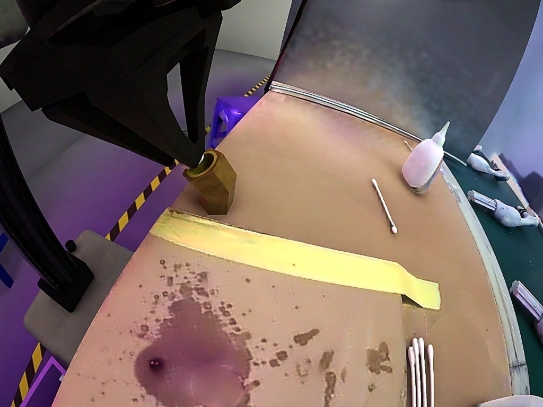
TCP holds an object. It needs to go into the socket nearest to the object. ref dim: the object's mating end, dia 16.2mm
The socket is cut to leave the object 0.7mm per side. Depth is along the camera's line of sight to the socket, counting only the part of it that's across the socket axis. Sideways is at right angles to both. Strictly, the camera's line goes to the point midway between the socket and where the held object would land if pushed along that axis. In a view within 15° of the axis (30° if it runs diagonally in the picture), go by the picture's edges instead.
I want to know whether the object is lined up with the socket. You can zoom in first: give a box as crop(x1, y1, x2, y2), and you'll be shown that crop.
crop(150, 120, 250, 220)
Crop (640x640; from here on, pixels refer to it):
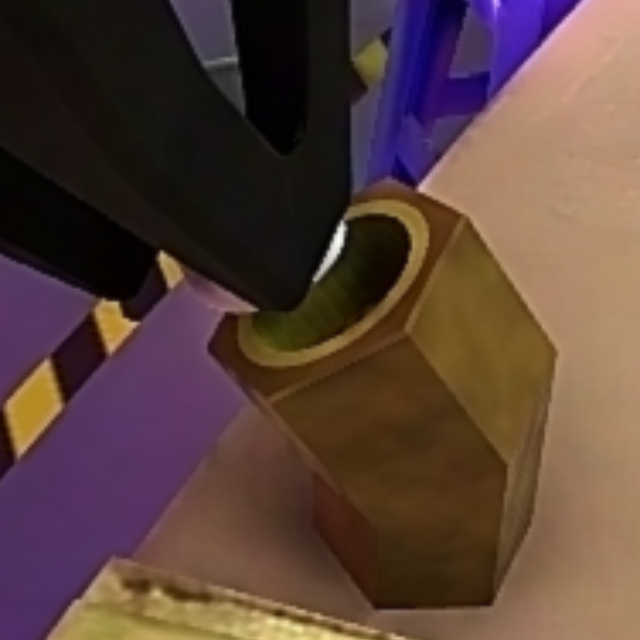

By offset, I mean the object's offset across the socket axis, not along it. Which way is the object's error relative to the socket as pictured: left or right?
Left

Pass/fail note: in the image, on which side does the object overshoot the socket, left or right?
Left

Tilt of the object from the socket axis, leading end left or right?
Left

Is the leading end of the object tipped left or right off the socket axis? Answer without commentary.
Left

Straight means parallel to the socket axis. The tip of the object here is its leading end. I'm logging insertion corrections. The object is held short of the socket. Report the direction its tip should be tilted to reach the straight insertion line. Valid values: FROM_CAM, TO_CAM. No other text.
TO_CAM

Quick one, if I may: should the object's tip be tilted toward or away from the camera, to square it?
Toward

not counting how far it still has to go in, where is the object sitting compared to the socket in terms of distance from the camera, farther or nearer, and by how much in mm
farther, 3.8 mm

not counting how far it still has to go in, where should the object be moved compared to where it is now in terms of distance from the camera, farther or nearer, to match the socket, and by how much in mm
nearer, 3.8 mm
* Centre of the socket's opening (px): (330, 280)
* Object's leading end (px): (267, 254)
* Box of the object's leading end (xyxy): [190, 198, 346, 314]
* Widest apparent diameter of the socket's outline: 186 px
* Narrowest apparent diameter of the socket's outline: 96 px
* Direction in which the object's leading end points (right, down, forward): [0.11, 0.59, 0.80]
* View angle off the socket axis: 59 degrees
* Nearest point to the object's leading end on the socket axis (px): (306, 249)
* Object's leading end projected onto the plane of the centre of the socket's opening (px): (291, 285)
